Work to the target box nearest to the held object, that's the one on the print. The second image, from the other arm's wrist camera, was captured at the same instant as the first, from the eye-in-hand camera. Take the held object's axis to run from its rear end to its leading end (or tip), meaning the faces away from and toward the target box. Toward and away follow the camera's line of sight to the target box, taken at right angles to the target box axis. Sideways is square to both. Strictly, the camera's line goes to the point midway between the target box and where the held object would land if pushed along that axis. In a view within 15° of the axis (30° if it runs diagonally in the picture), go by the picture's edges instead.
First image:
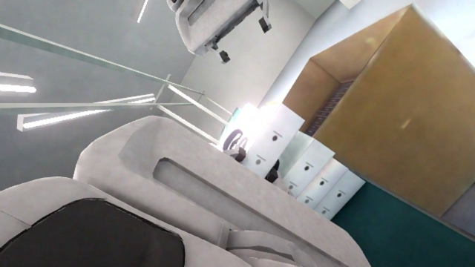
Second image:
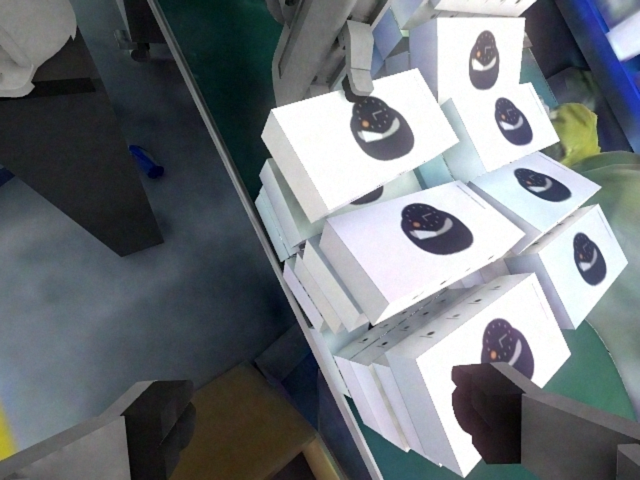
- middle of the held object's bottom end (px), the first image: (255, 167)
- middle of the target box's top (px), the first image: (266, 173)
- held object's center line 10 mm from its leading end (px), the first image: (249, 163)
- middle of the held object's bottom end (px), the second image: (358, 149)
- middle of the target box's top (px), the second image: (354, 177)
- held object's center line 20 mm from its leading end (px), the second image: (370, 137)
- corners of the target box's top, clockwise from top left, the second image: (266, 158), (394, 129), (423, 193), (302, 241)
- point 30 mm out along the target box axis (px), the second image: (371, 164)
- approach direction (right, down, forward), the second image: [-0.41, 0.22, 0.89]
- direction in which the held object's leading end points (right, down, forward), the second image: [-0.39, 0.22, 0.89]
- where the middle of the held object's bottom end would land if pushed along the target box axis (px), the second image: (344, 163)
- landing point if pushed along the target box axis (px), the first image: (271, 177)
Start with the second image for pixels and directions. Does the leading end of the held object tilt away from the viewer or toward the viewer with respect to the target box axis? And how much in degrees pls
1° away
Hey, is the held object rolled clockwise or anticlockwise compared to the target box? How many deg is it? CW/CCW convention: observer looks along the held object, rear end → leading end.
7° anticlockwise
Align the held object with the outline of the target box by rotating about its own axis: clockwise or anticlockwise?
clockwise
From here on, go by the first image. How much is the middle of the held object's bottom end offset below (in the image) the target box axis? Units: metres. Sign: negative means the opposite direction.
0.0007
